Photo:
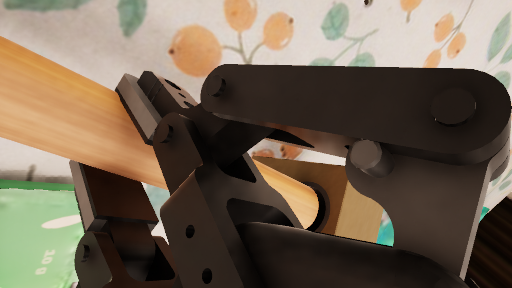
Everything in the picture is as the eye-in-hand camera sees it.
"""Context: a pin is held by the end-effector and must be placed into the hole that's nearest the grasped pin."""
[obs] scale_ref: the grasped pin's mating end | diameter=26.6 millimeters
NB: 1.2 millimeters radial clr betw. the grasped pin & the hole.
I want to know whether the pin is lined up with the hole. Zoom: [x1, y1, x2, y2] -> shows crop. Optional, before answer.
[240, 170, 340, 270]
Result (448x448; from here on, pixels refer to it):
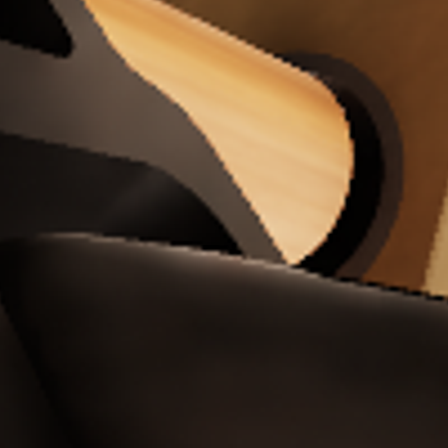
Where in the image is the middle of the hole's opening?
(284, 179)
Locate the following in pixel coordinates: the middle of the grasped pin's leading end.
(269, 170)
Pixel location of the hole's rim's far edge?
(203, 146)
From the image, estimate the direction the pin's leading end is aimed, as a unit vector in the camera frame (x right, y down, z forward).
[0.69, 0.37, 0.62]
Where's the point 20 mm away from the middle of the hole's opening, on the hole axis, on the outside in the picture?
(190, 141)
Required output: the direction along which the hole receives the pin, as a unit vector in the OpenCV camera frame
[0.66, 0.37, 0.65]
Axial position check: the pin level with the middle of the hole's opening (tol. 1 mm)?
no
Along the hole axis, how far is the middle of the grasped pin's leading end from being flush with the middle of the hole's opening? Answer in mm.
3.4 mm
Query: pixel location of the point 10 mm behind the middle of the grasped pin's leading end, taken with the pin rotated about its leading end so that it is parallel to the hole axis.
(223, 151)
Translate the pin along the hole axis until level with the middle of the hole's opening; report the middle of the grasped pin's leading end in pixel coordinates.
(284, 176)
